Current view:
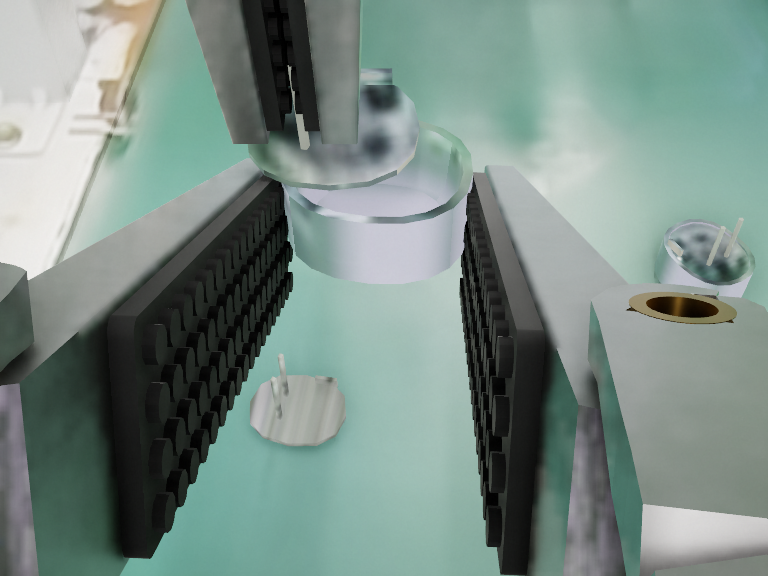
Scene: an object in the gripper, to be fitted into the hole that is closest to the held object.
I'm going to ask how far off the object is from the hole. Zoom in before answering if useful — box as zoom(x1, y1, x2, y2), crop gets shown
zoom(120, 0, 530, 410)
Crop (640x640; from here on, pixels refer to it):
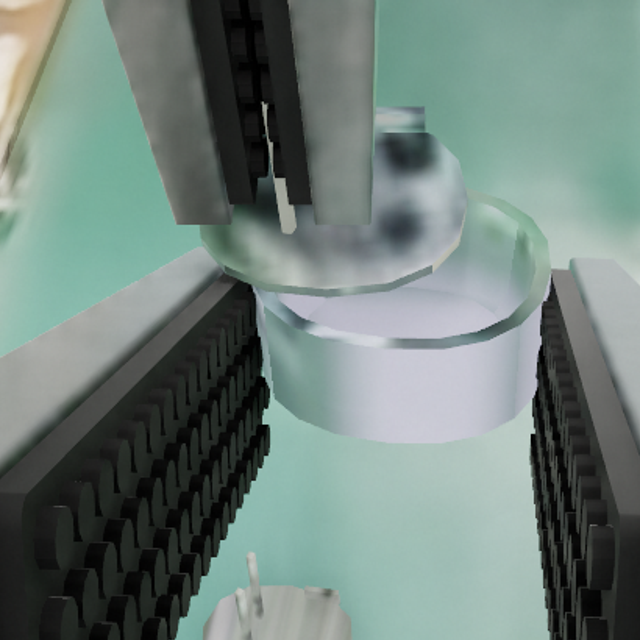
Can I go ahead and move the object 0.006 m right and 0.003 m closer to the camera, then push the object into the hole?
No. Swing the object's top 10 degrees farther from the camera, pivoting on its leading end. Then make that move, and guide it straight in.
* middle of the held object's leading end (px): (332, 207)
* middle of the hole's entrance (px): (400, 261)
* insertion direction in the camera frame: [0.00, 0.66, 0.75]
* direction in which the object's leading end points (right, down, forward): [0.02, 0.51, 0.86]
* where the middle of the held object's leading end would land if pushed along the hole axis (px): (334, 243)
